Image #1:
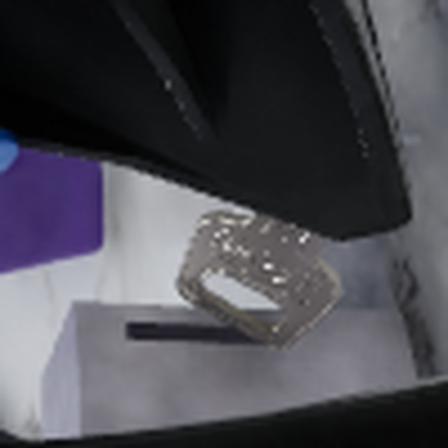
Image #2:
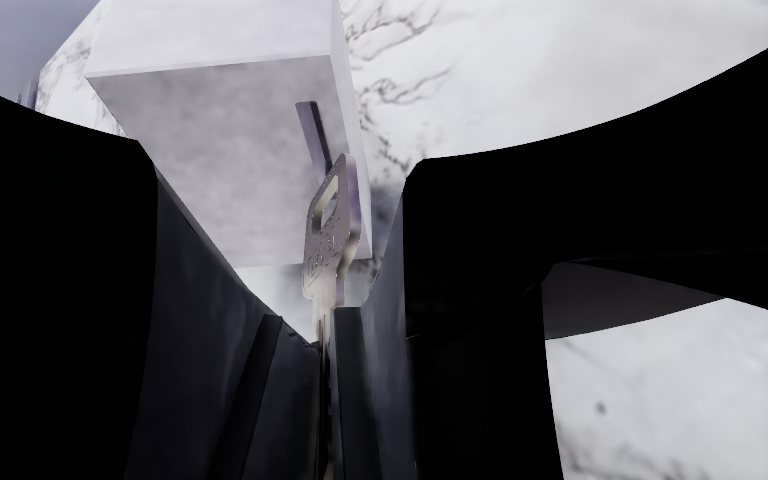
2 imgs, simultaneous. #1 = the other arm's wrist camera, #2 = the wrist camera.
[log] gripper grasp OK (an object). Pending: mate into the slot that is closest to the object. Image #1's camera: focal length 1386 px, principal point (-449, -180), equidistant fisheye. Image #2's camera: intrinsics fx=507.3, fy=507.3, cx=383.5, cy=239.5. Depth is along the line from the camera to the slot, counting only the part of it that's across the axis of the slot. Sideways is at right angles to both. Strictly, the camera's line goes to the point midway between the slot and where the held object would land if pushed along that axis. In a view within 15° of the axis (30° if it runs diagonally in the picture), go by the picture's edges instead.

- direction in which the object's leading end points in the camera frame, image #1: [-0.05, 0.81, 0.59]
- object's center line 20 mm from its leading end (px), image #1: (279, 244)
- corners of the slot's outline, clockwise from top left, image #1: (125, 321), (275, 327), (278, 344), (127, 339)
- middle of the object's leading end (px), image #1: (228, 320)
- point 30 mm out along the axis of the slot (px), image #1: (261, 215)
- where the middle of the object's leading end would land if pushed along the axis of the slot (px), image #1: (223, 329)
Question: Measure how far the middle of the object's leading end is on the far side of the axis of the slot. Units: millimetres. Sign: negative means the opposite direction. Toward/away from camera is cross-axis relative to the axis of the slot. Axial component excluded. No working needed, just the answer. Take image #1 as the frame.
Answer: 2.7
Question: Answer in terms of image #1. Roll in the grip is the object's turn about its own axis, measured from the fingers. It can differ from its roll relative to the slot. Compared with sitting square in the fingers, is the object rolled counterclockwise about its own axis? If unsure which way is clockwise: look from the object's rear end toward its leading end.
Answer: no
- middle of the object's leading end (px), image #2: (329, 179)
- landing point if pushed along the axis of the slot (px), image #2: (329, 169)
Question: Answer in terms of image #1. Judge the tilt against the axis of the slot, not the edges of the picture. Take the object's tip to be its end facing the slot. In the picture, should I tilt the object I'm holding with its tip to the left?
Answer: No
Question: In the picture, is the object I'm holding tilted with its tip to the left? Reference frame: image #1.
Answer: Yes
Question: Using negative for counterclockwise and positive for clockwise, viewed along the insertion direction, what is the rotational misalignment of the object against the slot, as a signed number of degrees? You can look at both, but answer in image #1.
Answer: +29°
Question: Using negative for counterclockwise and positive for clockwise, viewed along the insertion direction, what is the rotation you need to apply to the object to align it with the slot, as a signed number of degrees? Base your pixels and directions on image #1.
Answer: -29°
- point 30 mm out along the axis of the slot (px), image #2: (314, 306)
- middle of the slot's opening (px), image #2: (320, 156)
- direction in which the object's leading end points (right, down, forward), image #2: [-0.04, -0.89, 0.45]
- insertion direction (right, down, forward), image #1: [0.04, 0.82, 0.57]
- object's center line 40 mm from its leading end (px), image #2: (326, 402)
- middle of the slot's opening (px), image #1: (202, 333)
